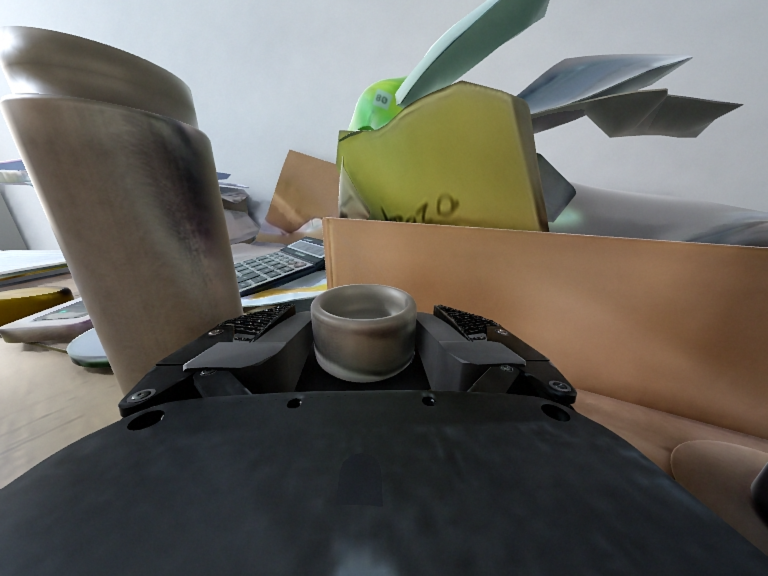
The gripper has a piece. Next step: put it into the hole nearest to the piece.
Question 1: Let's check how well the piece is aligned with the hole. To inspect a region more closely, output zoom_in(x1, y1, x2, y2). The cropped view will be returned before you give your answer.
zoom_in(280, 250, 450, 420)
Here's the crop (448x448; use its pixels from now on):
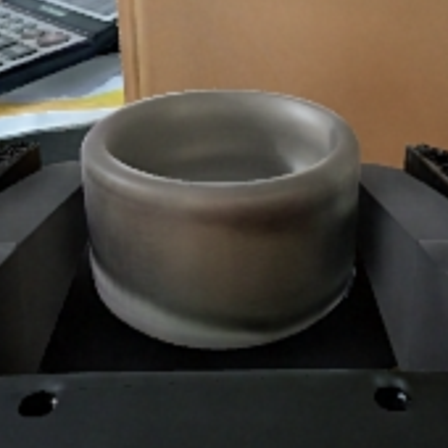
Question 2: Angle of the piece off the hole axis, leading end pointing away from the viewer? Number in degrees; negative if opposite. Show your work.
Leading end at [225, 266]
30 mm back along its center line: [224, 154]
If it were straight, that would be at [224, 154]
The difference has a component of 0.4 px toward the viewer
At about 1.77 px/mm, that's 0.4 / 1.77 = 0.2 mm
Its back end leans asin(0.2 / 30) = 0° that way
Answer: 0
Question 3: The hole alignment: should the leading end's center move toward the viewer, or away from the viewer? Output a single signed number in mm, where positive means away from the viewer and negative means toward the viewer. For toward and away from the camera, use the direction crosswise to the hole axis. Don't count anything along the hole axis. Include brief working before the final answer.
Leading end at [225, 266], hole at [229, 260]
Gap along the axis ≈ 1.5 mm
Pushed straight in, it lands at [225, 272]
Its miss has a component of 11.4 px toward the viewer
Scale that way ≈ 2.32 px/mm
Offset = 11.4 / 2.32 = 4.9 mm
Answer: 4.9
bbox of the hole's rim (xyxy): [101, 201, 354, 347]
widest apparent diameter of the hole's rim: 253 px
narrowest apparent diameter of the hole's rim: 147 px
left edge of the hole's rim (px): [101, 264]
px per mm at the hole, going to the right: 4.0
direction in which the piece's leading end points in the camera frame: [-0.02, 0.94, 0.33]
